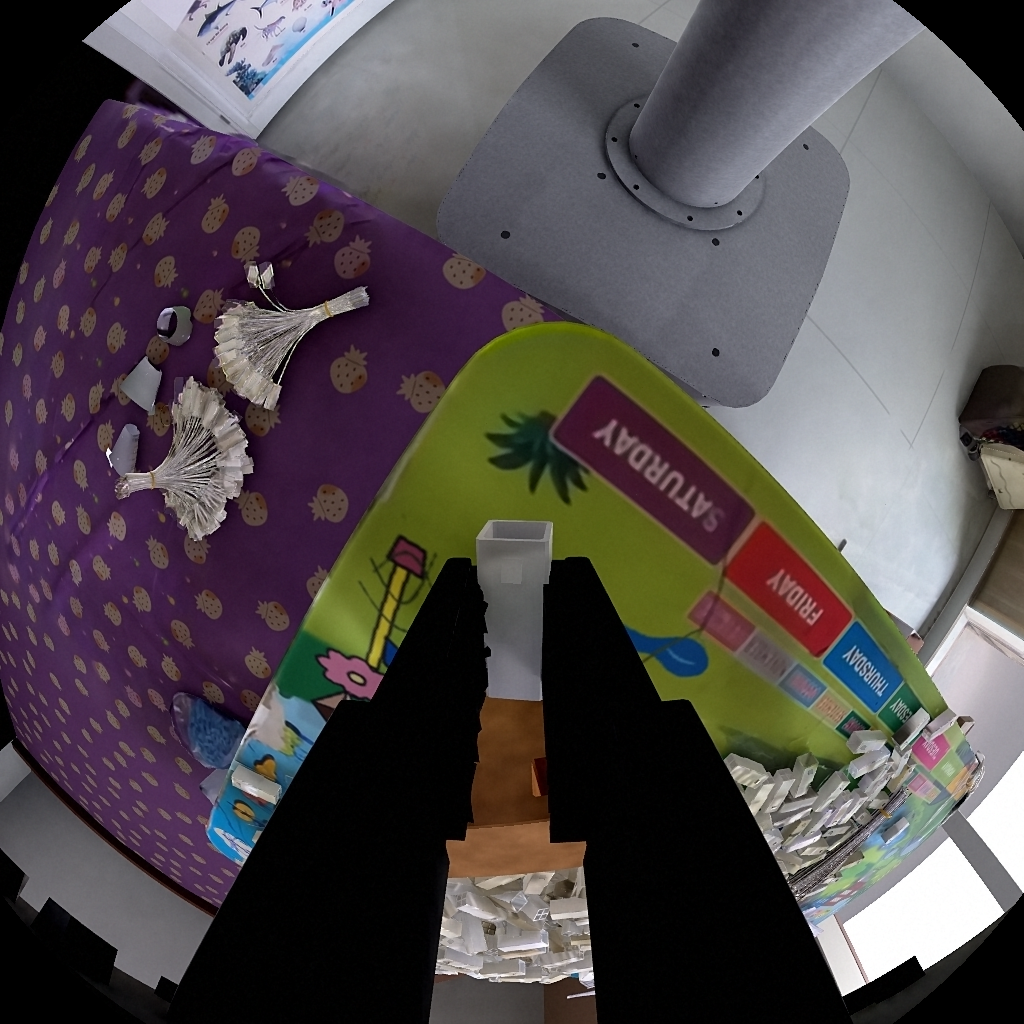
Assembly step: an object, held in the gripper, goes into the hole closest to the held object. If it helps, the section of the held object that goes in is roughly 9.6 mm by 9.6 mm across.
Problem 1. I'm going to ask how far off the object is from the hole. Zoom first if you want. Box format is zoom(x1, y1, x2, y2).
zoom(370, 390, 830, 850)
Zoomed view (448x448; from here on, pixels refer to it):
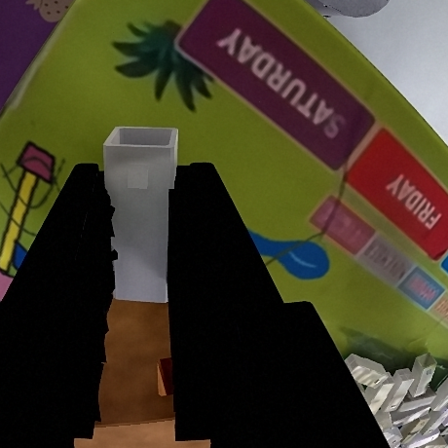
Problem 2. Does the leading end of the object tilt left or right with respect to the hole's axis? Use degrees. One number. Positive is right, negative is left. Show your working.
Leading end at (143, 285)
20 mm back along its center line: (142, 175)
If it were straight, that would be at (117, 177)
The difference has a component of 25.2 px right
At about 6.8 px/mm, that's 25.2 / 6.8 = 3.7 mm
Its rear end leans asin(3.7 / 20) = 11° that way, so its leading end points left
=> -11
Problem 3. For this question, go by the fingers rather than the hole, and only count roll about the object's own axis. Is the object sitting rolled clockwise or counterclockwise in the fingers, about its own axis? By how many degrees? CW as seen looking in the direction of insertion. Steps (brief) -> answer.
Across its leading end, its midline runs from (117, 283) to (170, 286)
Square in the fingers, that would run from (117, 285) to (170, 284)
So it's rolled about 7° clockwise
=> Clockwise, 7°
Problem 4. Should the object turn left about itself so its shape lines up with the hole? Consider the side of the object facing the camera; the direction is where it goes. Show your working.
Across its leading end, its midline runs from (117, 283) to (170, 286)
Matched to the hole, that would run from (117, 285) to (170, 284)
So it's rolled about 8° left
=> No
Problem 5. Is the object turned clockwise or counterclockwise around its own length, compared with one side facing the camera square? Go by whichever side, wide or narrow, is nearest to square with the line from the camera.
Clockwise
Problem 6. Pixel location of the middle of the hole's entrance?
(183, 373)
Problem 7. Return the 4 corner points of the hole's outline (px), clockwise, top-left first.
(157, 359), (206, 351), (212, 387), (158, 396)
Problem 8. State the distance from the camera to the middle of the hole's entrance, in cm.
8.9 cm
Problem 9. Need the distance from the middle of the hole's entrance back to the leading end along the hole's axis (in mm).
24.2 mm
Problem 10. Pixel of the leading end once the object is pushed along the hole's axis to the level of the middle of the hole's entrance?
(167, 377)
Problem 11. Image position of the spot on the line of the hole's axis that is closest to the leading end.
(162, 280)
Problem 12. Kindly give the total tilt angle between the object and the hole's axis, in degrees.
11°
